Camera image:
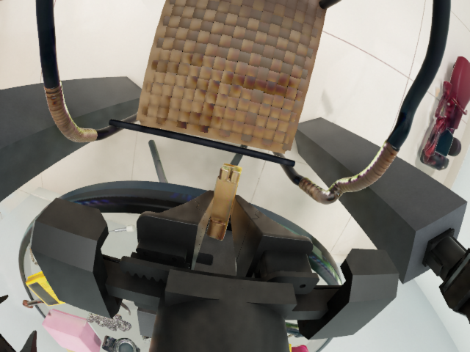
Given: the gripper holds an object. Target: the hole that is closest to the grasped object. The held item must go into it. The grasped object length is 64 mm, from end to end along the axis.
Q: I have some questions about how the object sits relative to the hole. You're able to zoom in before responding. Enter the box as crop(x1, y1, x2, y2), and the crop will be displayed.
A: crop(130, 150, 260, 280)
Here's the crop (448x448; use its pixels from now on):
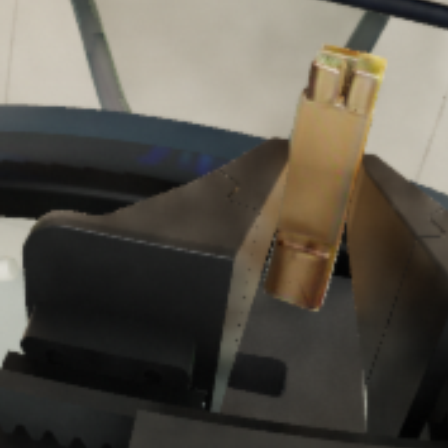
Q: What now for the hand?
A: Swing the object's rear end 5° away from the camera, pivoting on its leading end. Move the object 0.58 cm left and 0.17 cm away from the camera. Then push it straight in.
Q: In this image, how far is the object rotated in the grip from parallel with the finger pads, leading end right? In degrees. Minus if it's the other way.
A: 0
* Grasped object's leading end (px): [294, 292]
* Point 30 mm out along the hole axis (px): [271, 287]
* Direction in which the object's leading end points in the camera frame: [-0.22, 0.86, 0.46]
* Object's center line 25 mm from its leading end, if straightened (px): [314, 207]
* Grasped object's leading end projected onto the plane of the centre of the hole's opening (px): [273, 382]
